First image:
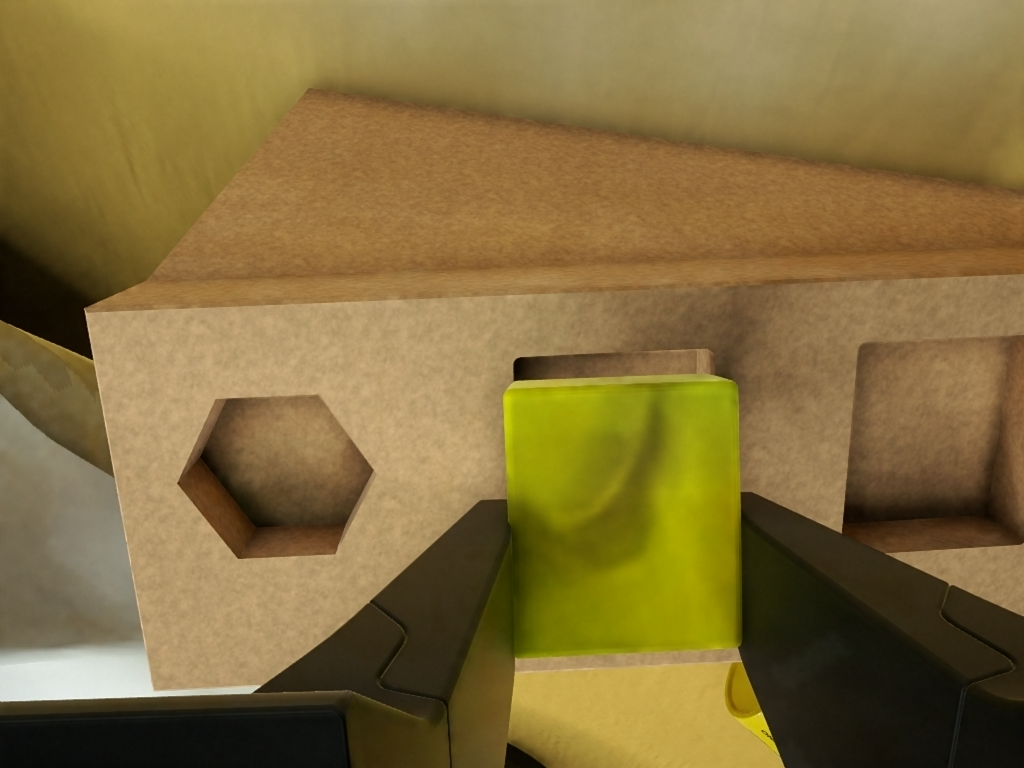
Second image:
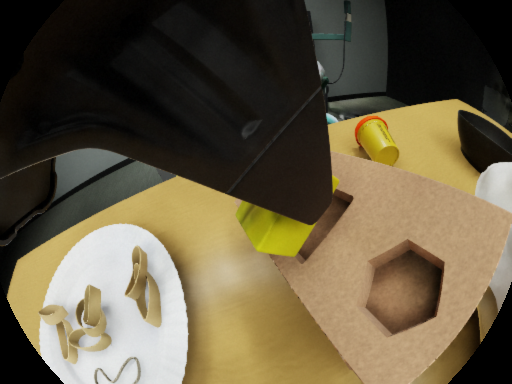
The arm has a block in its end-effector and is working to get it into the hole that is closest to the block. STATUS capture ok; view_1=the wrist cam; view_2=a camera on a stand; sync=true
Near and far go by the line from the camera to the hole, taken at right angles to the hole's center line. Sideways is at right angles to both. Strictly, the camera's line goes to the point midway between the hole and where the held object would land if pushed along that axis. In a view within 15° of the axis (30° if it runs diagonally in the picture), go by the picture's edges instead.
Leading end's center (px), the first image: [612, 493]
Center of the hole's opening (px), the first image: [613, 463]
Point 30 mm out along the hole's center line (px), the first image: [652, 561]
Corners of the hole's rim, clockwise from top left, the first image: [511, 356], [715, 348], [708, 561], [519, 571]
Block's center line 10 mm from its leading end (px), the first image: [621, 511]
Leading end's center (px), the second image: [298, 206]
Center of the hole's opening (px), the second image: [309, 216]
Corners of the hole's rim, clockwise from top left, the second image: [313, 178], [354, 197], [302, 265], [272, 230]
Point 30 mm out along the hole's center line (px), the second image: [261, 177]
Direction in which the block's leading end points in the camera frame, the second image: [0.82, 0.36, 0.45]
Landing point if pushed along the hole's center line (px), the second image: [311, 217]
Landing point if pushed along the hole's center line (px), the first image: [602, 466]
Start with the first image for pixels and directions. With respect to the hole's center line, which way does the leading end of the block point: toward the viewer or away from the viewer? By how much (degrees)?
11° away
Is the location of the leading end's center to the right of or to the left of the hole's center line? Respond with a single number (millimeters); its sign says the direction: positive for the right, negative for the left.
-1.7
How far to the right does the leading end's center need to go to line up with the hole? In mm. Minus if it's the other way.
1.7
